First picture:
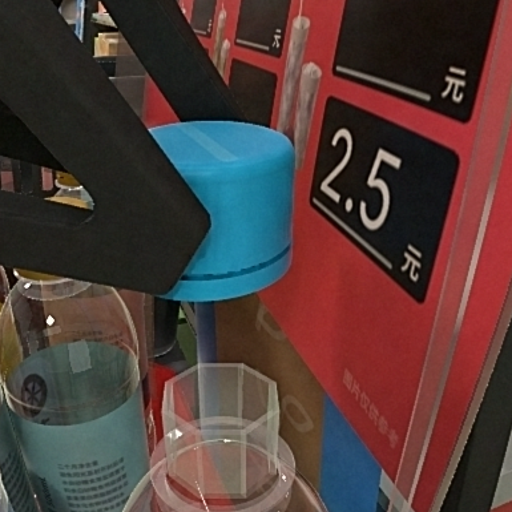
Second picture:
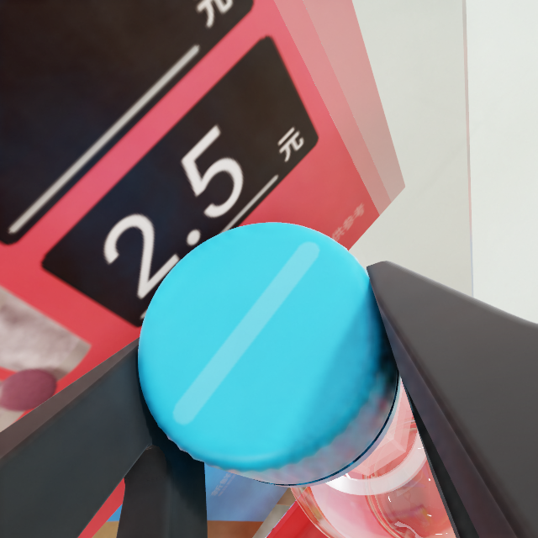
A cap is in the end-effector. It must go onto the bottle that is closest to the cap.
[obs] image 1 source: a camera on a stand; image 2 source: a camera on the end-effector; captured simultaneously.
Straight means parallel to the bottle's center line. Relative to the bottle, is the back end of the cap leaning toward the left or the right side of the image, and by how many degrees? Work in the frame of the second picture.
Toward the right side, 4 degrees
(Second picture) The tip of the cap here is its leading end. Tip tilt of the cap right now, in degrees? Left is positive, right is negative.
+4°
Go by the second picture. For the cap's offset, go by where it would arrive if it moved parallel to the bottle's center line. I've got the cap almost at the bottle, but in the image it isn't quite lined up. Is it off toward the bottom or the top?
bottom
